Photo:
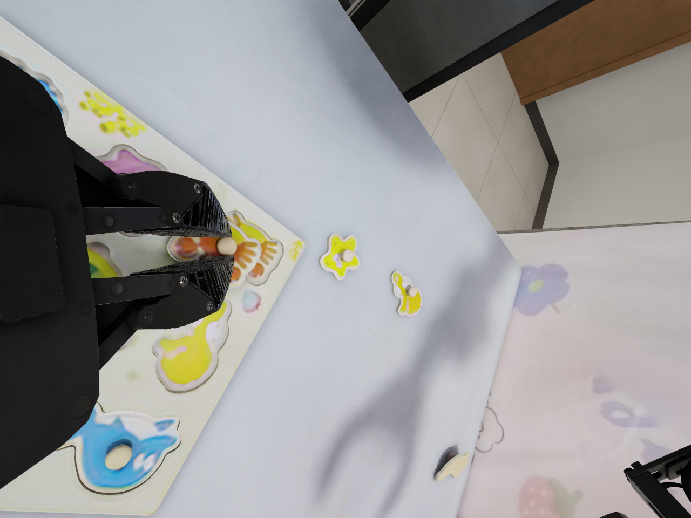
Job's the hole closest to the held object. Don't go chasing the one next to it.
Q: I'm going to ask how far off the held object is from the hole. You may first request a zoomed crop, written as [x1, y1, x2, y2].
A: [30, 110, 330, 410]
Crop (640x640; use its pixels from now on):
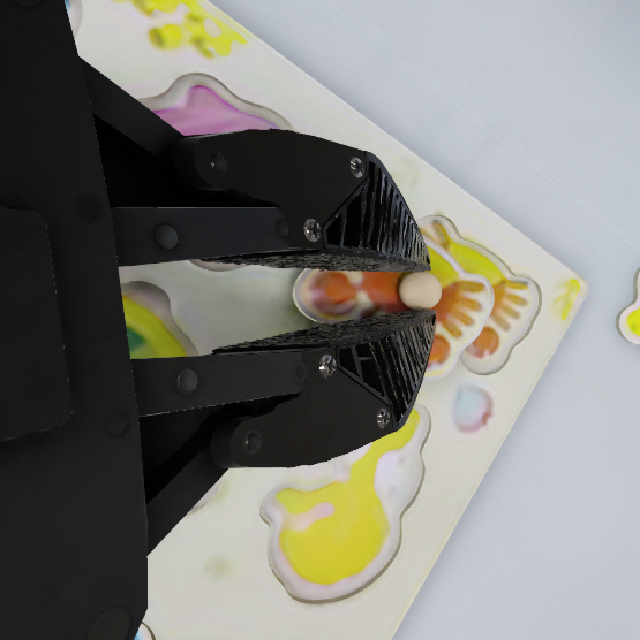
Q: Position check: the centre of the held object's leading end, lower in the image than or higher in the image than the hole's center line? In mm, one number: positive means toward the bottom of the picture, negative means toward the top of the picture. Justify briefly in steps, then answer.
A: Leading end at (401, 294), hole at (462, 298)
Gap along the axis ≈ 12.0 mm
Pushed straight in, it lands at (393, 295)
Its miss has a component of 2.8 px toward the top of the picture
Scale that way ≈ 2.7 px/mm
Offset = 2.8 / 2.7 = 1.0 mm
Answer: -1.0
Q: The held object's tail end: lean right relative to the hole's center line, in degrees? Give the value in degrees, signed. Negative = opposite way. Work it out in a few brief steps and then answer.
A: Leading end at (401, 294)
10 mm back along its center line: (412, 294)
If it were straight, that would be at (408, 294)
The difference has a component of 3.8 px right
At about 3.25 px/mm, that's 3.8 / 3.25 = 1.2 mm
Its tail end leans asin(1.2 / 10) = 7° that way, so its leading end points left
Answer: 7
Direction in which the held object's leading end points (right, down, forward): [-0.69, -0.02, 0.72]
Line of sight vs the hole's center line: 17°
